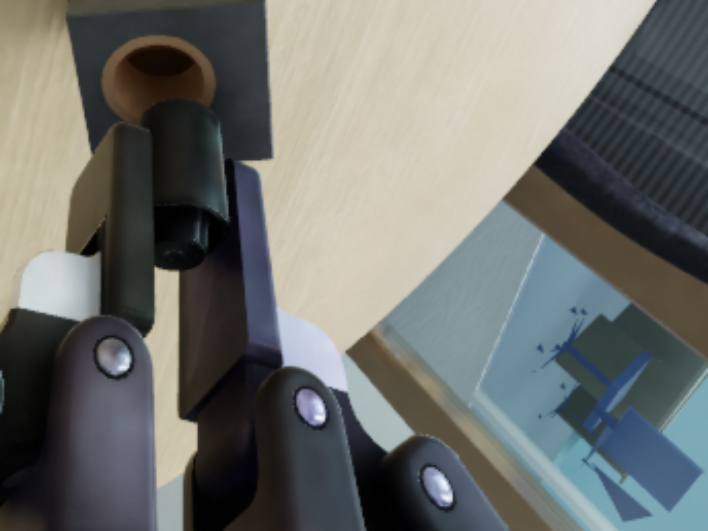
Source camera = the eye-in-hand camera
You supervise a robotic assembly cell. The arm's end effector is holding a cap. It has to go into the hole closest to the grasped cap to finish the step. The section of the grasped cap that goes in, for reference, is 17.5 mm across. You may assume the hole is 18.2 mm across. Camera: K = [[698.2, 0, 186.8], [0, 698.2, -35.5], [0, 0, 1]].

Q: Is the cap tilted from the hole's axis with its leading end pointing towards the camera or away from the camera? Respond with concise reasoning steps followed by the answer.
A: If it were straight, the cap would be seen about 38° from end-on
It's seen about 51° from end-on
Its rear end leans 51 - 38 = 13° away from the camera, so its leading end points towards the camera
Final answer: Towards
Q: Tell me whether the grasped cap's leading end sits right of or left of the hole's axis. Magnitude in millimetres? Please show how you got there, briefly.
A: Leading end at (179, 124), hole at (158, 84)
Gap along the axis ≈ 5.5 mm
Pushed straight in, it lands at (179, 107)
Its miss has a component of 22.3 px right
Scale that way ≈ 5.03 px/mm
Offset = 22.3 / 5.03 = 4.4 mm
Final answer: Right, 4.4 mm
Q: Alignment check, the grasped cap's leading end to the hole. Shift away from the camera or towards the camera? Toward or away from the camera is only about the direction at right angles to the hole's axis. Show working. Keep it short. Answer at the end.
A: Leading end at (179, 124), hole at (158, 84)
Gap along the axis ≈ 5.5 mm
Pushed straight in, it lands at (179, 107)
Its miss has a component of 21.9 px away from the camera
Scale that way ≈ 4.17 px/mm
Offset = 21.9 / 4.17 = 5.3 mm
Final answer: Towards
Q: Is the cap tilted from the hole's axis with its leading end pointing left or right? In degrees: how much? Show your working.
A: Leading end at (179, 124)
20 mm back along its center line: (175, 217)
If it were straight, that would be at (177, 199)
The difference has a component of 0.4 px left
At about 5.92 px/mm, that's 0.4 / 5.92 = 0.1 mm
Its rear end leans asin(0.1 / 20) = 0° that way
Final answer: 0 degrees
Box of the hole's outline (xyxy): [112, 45, 204, 121]
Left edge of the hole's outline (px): (112, 82)
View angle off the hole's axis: 35 degrees
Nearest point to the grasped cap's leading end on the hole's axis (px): (157, 101)
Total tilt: 13 degrees
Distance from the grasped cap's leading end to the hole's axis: 6.9 mm
